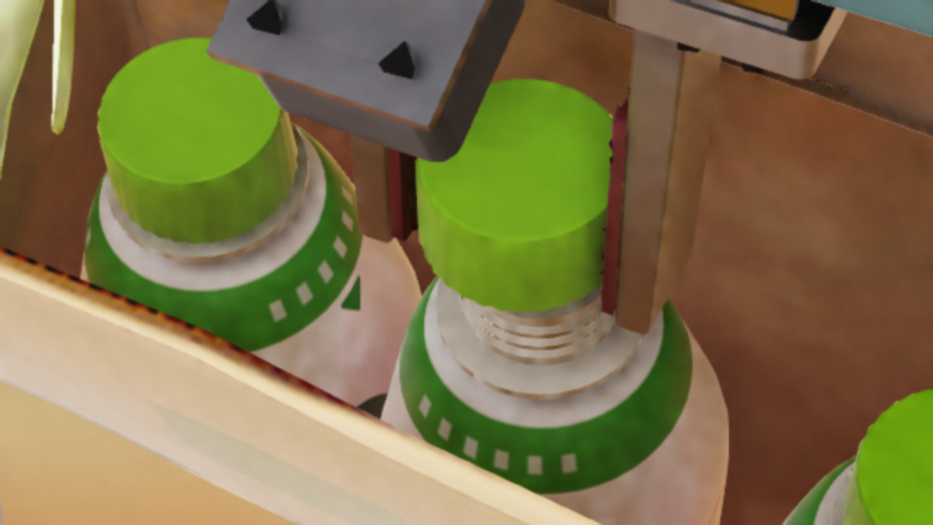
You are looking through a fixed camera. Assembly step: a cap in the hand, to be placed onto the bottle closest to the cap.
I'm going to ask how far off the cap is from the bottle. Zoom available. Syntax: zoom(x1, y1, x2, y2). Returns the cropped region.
zoom(340, 50, 700, 410)
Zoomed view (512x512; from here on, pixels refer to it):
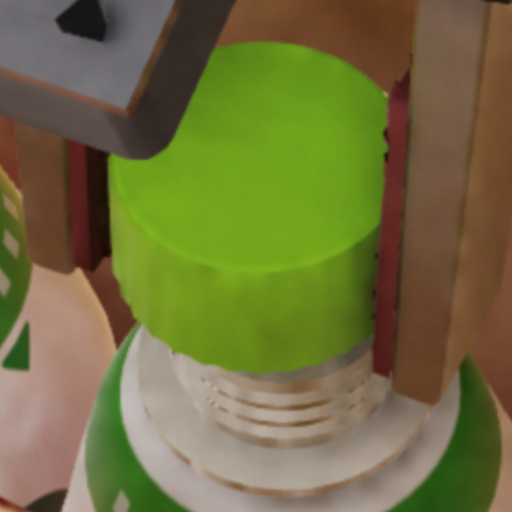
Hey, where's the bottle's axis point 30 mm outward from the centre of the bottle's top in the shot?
[277, 123]
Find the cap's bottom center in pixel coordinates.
[262, 249]
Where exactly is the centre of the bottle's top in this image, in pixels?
[284, 286]
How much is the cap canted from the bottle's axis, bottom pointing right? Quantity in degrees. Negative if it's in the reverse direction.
-1.1
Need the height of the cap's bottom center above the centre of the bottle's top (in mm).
15.2 mm
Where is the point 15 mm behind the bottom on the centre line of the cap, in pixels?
[260, 160]
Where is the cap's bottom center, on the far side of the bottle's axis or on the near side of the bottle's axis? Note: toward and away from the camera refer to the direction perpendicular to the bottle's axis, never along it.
Near side
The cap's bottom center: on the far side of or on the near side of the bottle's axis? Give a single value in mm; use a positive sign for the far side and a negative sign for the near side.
-5.3
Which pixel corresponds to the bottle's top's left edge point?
[171, 292]
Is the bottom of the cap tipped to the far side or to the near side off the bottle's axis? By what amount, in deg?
Near side, 2.9 degrees
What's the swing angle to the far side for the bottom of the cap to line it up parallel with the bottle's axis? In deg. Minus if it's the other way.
2.9
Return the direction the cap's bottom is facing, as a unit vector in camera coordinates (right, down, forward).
[0.04, 0.59, 0.81]
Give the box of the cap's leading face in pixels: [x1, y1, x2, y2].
[112, 133, 412, 372]
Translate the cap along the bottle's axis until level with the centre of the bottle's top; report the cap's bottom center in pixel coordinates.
[267, 328]
